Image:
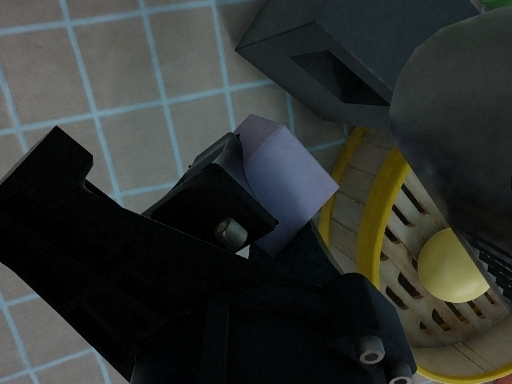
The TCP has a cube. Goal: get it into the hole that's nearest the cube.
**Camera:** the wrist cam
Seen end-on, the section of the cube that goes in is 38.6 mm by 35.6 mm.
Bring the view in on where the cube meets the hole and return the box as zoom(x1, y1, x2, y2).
zoom(200, 30, 450, 280)
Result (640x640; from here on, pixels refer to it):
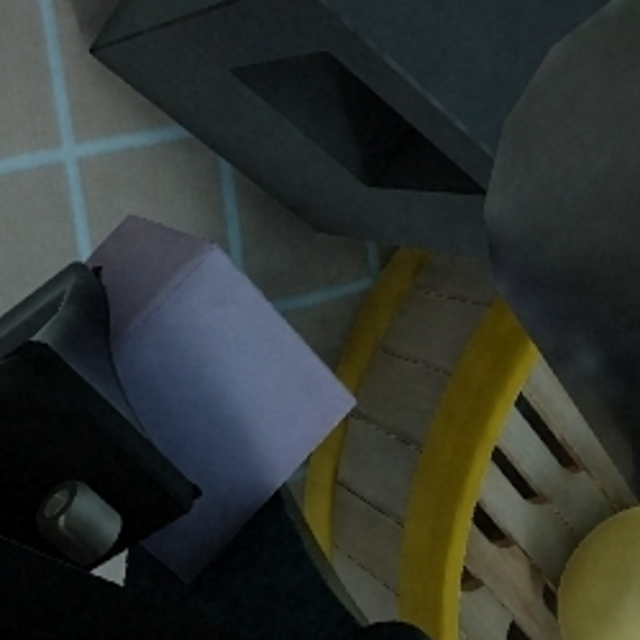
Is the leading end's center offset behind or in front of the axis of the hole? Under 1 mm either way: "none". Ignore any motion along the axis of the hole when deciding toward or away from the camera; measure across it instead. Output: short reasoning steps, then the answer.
Leading end at [239, 299], hole at [350, 128]
Gap along the axis ≈ 36.0 mm
Pushed straight in, it lands at [362, 112]
Its miss has a component of 20.9 px toward the viewer
Scale that way ≈ 1.88 px/mm
Offset = 20.9 / 1.88 = 11.1 mm
=> In front
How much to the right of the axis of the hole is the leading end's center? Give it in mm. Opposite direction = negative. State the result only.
0.2
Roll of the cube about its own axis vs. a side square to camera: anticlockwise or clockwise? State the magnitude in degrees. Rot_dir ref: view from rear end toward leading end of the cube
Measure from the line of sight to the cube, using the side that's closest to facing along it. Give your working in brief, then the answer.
Across its leading end, its midline runs from [169, 222] to [302, 369]
Square to the camera, that would run from [158, 225] to [319, 373]
So it's rolled about 26° clockwise
=> 26° clockwise
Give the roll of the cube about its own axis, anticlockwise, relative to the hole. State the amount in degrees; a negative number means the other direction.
-4
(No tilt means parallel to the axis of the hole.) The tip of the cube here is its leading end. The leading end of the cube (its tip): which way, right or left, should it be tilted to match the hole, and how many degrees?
Left, 9°
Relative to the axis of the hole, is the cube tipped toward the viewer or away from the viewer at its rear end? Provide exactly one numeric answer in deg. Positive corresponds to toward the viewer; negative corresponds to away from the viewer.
5
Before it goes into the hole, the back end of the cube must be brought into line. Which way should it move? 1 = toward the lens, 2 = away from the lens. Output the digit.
2
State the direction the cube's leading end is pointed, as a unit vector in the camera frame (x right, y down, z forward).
[0.68, -0.74, 0.04]
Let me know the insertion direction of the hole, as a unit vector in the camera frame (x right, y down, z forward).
[0.55, -0.84, -0.04]
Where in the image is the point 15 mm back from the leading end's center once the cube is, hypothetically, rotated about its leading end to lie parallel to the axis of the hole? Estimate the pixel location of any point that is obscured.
[188, 376]
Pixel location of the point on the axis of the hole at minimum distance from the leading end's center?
[234, 304]
